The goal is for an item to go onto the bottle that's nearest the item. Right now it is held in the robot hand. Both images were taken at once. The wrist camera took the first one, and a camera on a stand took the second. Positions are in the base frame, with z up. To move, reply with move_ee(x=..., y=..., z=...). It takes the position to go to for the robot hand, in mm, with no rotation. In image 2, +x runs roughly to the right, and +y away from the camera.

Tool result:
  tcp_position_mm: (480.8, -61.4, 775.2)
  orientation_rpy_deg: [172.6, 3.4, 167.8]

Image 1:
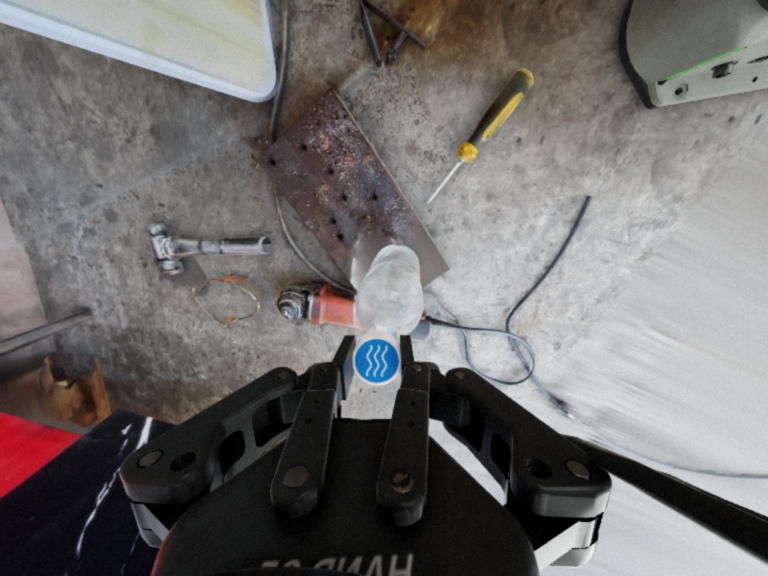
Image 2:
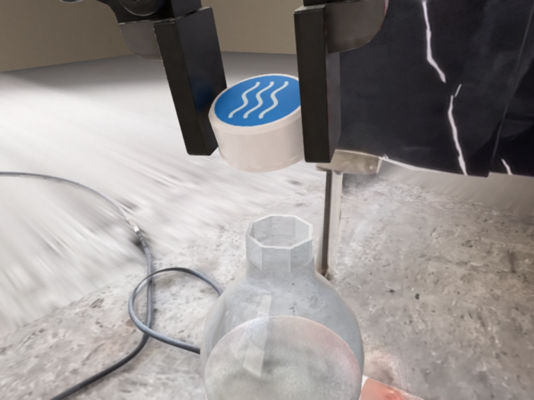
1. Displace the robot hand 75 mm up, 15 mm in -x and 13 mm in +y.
move_ee(x=465.8, y=-48.4, z=850.2)
